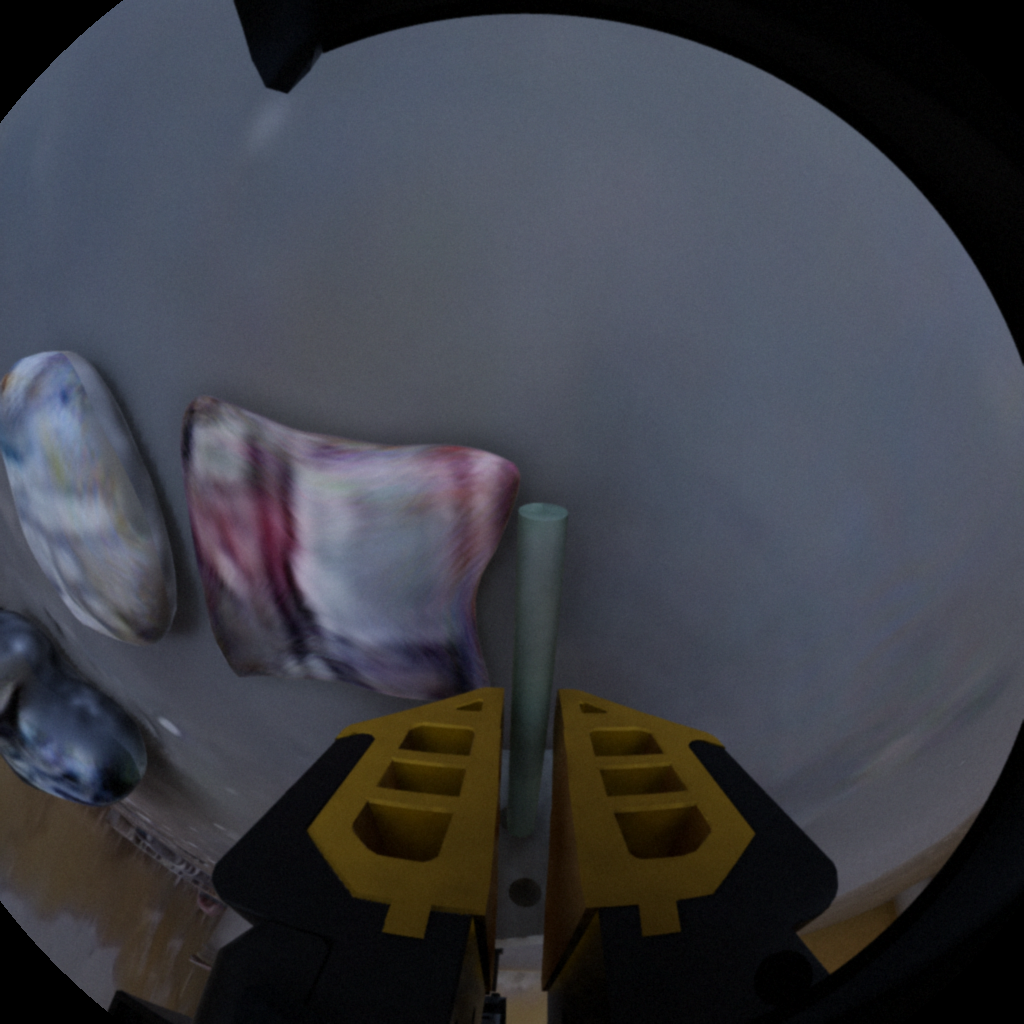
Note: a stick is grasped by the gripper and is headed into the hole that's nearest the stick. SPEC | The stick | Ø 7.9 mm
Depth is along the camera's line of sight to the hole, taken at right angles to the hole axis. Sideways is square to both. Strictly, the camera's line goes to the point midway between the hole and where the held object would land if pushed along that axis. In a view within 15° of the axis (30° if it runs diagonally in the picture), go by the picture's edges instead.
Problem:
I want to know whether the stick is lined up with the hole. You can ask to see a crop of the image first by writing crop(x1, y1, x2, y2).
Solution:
crop(470, 740, 610, 880)
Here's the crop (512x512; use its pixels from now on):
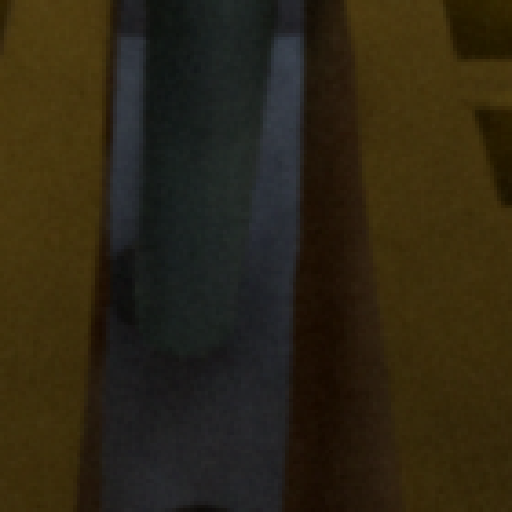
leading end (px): (185,313)
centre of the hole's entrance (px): (158,288)
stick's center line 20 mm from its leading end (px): (197,186)
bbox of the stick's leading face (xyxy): [134, 272, 237, 355]
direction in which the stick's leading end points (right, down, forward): [-0.03, 0.93, 0.36]
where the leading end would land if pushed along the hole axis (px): (156,350)
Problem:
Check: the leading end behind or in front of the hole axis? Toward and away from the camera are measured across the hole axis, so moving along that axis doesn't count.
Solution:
in front
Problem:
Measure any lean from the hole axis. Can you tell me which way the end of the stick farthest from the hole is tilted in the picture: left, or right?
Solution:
Left
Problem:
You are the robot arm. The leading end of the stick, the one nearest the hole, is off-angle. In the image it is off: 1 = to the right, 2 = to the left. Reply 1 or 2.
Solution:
1
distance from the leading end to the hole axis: 6 mm
